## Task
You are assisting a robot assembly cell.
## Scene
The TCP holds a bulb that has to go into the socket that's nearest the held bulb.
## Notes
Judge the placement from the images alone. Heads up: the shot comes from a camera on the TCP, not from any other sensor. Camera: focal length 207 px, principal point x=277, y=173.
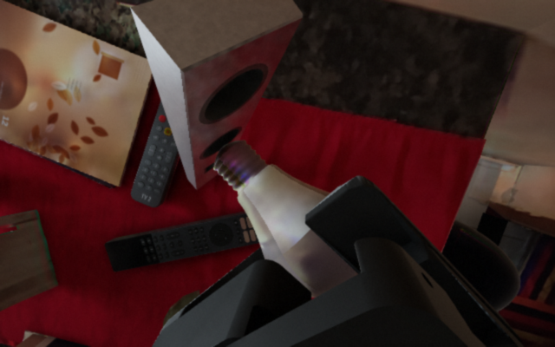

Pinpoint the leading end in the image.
x=223, y=148
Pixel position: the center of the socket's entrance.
x=221, y=143
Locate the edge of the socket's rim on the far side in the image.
x=224, y=146
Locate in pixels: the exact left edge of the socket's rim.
x=203, y=156
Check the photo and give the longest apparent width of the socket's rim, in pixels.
45
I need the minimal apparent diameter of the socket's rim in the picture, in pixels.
9
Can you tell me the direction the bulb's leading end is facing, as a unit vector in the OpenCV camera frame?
[-0.70, -0.72, 0.03]
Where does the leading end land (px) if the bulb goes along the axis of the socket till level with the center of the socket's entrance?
x=219, y=142
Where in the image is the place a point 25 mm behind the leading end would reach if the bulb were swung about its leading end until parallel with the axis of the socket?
x=249, y=179
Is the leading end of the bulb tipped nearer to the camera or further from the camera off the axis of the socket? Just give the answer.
Further
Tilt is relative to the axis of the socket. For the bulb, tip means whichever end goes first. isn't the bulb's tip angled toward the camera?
no
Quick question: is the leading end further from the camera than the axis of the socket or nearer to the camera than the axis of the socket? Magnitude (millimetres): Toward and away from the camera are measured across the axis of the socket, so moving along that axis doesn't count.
Unclear from this view: probably between 7.0 mm nearer and 6.0 mm further. I'd look again from closer, or from another side.
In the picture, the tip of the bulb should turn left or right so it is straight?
right
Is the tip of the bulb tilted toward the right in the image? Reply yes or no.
no
